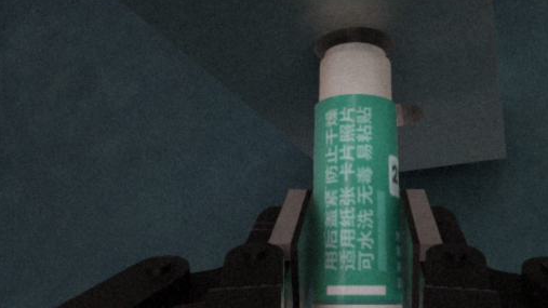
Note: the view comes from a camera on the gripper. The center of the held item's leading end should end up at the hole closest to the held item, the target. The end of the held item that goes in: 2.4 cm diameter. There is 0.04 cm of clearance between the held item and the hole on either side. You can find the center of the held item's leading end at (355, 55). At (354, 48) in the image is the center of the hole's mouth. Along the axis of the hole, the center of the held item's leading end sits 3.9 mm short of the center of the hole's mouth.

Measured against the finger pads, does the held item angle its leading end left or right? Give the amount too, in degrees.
0 deg
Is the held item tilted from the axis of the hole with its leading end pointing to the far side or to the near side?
Near side
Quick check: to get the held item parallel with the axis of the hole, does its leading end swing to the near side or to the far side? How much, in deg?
4 deg to the far side
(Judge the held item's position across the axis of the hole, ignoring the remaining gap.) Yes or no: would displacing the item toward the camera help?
No
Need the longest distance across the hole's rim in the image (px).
80
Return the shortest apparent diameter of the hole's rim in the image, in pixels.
39
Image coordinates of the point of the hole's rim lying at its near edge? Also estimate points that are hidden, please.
(352, 27)
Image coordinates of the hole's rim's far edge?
(355, 66)
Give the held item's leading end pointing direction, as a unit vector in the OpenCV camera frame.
[0.00, -0.95, 0.32]
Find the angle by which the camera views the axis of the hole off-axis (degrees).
61
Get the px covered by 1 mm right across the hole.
3.2
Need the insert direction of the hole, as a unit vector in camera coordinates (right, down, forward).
[-0.05, -0.92, 0.38]
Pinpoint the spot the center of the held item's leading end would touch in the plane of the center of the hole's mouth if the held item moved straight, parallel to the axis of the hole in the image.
(354, 44)
